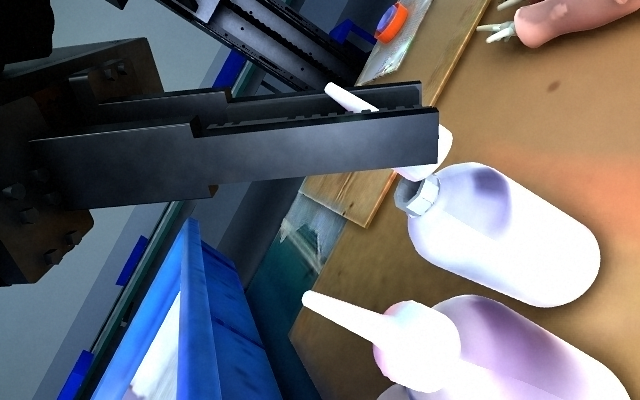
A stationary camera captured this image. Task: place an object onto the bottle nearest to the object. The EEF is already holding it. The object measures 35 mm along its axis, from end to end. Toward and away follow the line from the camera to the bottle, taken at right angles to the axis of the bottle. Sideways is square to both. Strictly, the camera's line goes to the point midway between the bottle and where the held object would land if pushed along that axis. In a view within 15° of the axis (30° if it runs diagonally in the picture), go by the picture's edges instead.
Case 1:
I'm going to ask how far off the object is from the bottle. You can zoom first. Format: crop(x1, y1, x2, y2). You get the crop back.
crop(320, 40, 530, 250)
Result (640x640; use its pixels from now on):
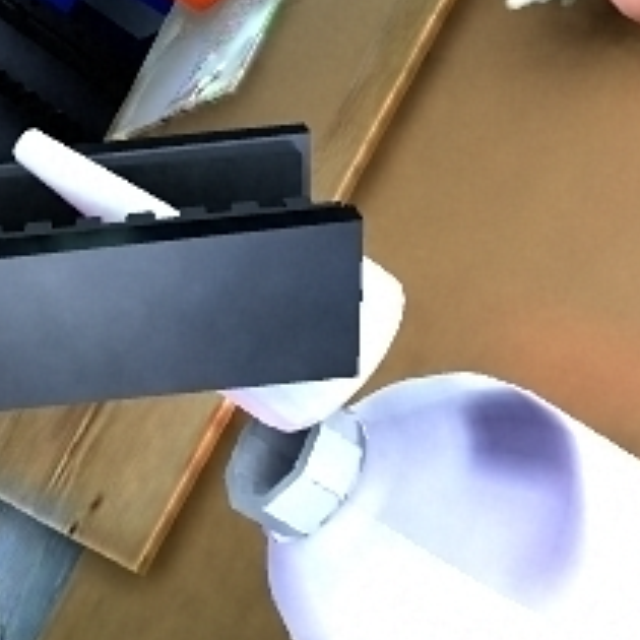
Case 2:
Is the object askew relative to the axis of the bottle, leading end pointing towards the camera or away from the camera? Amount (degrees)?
0°
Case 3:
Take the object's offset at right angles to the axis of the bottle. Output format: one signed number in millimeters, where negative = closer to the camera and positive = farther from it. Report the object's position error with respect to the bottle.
-0.9
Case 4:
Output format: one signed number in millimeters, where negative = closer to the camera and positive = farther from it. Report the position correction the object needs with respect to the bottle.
0.9
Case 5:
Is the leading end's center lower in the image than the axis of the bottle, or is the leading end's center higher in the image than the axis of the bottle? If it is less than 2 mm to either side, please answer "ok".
Higher
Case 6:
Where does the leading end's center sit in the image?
[337, 356]
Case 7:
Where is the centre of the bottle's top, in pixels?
[270, 449]
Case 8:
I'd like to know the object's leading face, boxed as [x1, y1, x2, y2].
[270, 276, 411, 437]
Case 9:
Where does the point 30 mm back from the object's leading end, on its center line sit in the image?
[70, 171]
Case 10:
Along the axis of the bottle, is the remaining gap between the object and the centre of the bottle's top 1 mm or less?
Yes
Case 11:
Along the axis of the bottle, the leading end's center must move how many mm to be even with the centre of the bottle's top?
0.2 mm
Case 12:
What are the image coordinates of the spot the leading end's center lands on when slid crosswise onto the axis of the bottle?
[268, 448]
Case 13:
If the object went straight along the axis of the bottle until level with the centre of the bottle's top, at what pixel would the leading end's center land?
[339, 357]
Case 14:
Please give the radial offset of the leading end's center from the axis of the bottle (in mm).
10.2 mm
